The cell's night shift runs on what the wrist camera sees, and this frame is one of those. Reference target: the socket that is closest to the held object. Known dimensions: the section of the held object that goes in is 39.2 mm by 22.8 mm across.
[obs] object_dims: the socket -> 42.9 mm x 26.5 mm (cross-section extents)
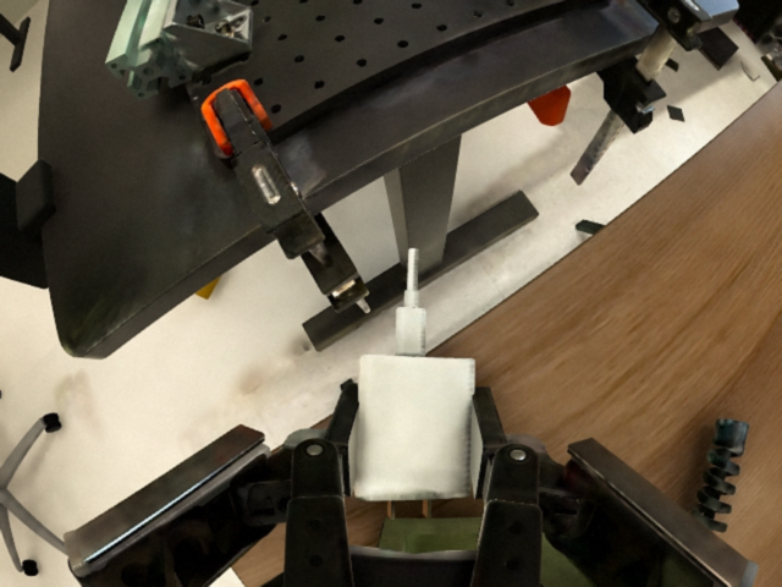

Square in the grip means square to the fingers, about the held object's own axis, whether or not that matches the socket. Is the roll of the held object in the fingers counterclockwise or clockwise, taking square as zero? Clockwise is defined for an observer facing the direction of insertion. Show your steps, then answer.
Across its leading end, its midline runs from (388, 517) to (428, 515)
Square in the fingers, that would run from (388, 515) to (429, 517)
So it's rolled about 14° counterclockwise
So: counterclockwise

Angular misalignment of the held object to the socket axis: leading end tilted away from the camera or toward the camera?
toward

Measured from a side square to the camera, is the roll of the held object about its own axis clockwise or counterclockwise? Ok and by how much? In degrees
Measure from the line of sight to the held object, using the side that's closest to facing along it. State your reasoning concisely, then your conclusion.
Across its leading end, its midline runs from (388, 517) to (428, 515)
Square to the camera, that would run from (388, 515) to (429, 517)
So it's rolled about 15° counterclockwise
So: counterclockwise, 15°

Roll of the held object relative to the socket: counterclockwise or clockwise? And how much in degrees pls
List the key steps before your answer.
Across its leading end, its midline runs from (388, 517) to (428, 515)
Matched to the socket, that would run from (388, 515) to (429, 517)
So it's rolled about 15° counterclockwise
So: counterclockwise, 15°

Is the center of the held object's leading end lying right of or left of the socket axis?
left

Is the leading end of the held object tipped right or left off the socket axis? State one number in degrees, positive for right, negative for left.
-1

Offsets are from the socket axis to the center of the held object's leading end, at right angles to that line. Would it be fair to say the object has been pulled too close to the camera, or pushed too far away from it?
pulled

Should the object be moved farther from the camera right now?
Yes

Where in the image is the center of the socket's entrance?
(460, 546)

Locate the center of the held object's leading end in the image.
(408, 516)

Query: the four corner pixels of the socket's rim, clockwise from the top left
(403, 534), (510, 530), (526, 558), (400, 563)

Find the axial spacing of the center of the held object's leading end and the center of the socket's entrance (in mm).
14.3 mm

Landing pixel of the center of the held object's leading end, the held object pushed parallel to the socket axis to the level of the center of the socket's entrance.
(408, 552)
